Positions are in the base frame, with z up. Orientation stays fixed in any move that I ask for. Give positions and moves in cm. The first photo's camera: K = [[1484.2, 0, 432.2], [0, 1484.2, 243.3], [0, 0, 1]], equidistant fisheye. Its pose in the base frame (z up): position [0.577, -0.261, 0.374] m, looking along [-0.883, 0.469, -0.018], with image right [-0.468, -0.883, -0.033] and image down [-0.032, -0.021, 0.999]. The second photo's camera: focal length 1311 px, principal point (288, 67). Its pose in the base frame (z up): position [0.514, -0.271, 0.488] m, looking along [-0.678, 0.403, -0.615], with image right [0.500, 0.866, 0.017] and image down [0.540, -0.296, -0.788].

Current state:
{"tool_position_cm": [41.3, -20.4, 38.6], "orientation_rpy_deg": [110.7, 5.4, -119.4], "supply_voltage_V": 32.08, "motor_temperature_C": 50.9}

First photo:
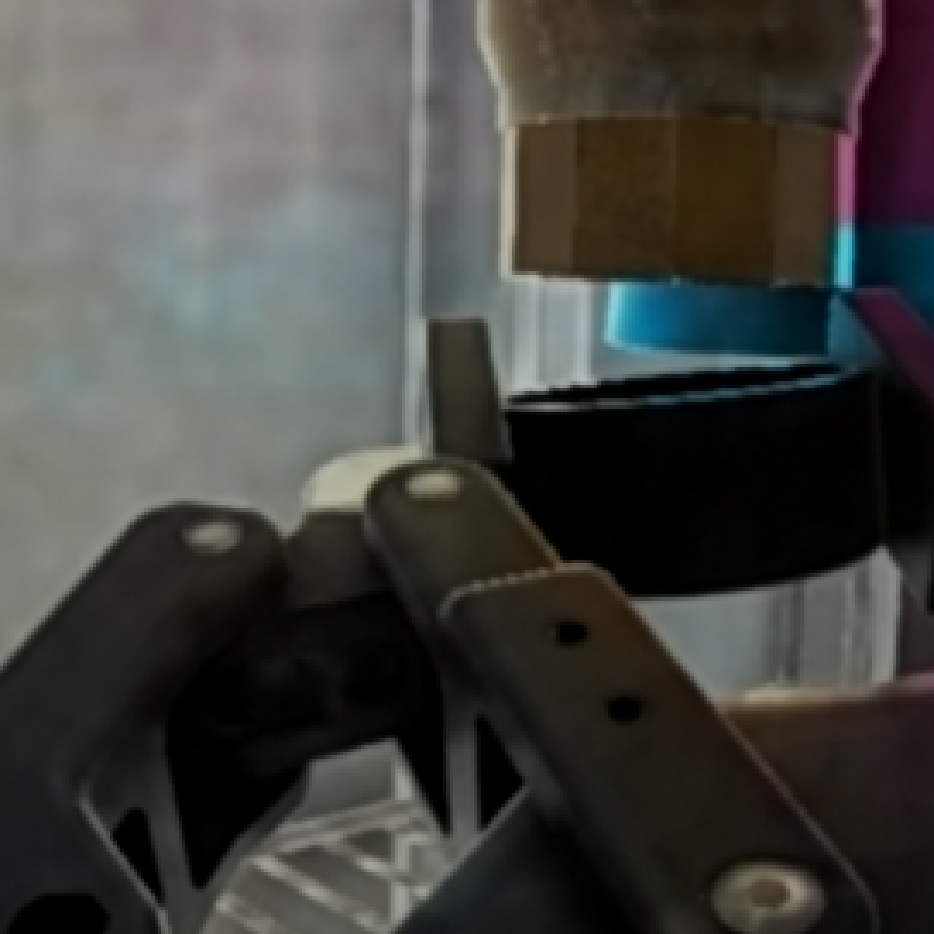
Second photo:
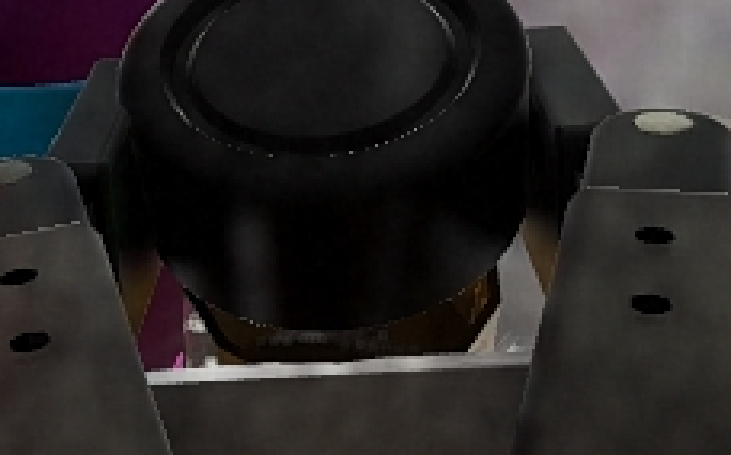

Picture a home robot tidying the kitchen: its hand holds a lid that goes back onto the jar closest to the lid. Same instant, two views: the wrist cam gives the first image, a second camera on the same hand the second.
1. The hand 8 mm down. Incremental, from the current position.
[0.0, 0.0, -0.8]
